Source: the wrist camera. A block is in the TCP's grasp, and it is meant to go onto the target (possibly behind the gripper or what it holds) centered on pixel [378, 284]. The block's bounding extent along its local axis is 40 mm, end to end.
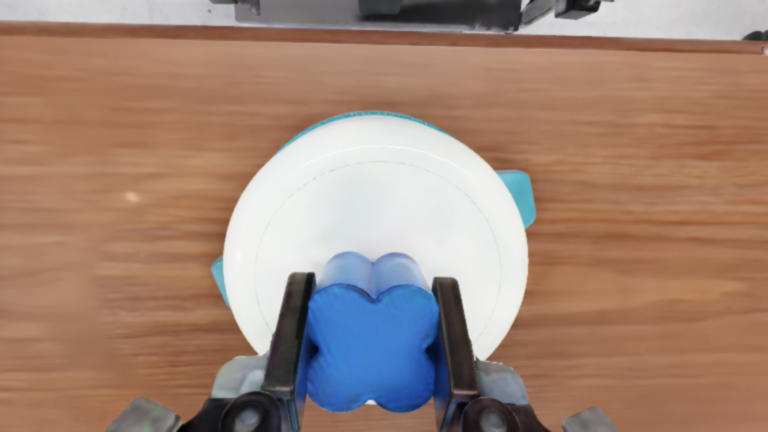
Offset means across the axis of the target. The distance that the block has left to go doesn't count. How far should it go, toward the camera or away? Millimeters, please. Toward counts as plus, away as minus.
+5 mm

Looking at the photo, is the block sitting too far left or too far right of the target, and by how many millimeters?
Too far left, 3 mm

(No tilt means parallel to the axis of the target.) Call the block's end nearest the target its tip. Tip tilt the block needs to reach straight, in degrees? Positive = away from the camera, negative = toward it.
-8.6°

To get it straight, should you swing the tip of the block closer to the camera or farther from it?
closer
